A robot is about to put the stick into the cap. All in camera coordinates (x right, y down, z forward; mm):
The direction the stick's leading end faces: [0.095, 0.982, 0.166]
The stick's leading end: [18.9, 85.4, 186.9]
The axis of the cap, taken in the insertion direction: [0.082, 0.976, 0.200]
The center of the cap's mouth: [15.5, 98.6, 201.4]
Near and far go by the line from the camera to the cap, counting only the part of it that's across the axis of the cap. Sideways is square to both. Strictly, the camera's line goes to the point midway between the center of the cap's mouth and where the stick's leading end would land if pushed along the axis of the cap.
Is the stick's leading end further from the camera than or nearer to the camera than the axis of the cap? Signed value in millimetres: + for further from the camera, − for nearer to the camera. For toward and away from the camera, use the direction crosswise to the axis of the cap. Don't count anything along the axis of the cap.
-11

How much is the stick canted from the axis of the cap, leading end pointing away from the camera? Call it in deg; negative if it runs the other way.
-2

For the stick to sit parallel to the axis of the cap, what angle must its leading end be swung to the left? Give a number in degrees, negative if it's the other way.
1

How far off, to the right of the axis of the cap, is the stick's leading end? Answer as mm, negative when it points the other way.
5
